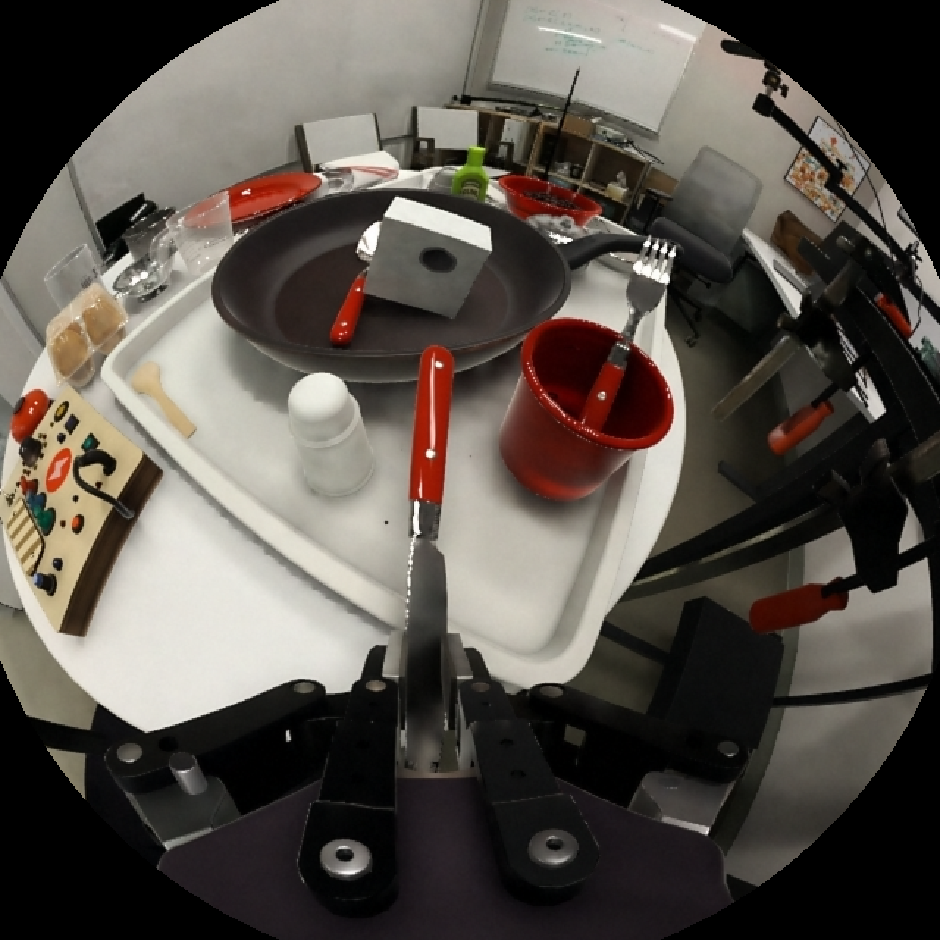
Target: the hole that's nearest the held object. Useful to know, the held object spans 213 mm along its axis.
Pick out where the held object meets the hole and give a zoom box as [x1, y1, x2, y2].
[280, 180, 600, 500]
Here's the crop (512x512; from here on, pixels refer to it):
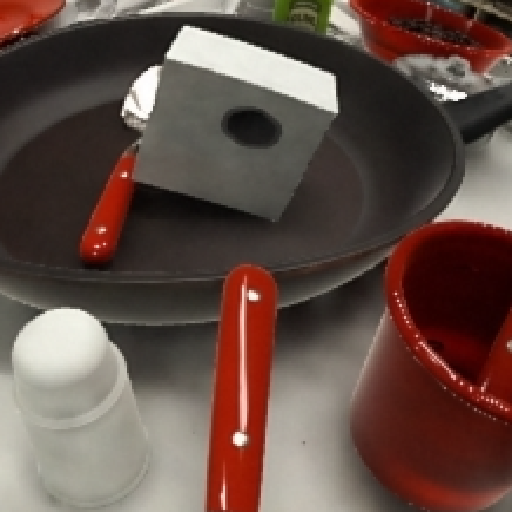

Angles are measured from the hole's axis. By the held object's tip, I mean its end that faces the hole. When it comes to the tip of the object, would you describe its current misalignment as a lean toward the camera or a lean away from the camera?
Toward

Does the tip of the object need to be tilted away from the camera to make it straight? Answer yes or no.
yes

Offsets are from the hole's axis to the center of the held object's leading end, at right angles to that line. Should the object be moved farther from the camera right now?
Yes

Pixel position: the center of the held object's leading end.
(252, 270)

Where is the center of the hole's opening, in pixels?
(251, 127)

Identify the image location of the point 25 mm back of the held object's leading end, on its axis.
(247, 326)

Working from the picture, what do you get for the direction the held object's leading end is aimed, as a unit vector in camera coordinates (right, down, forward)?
[0.01, -0.90, 0.44]

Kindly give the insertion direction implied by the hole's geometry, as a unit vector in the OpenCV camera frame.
[0.01, -0.88, 0.47]

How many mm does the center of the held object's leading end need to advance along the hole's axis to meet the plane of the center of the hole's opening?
104.9 mm

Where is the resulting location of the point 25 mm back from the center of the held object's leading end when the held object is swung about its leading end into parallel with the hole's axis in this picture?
(247, 324)
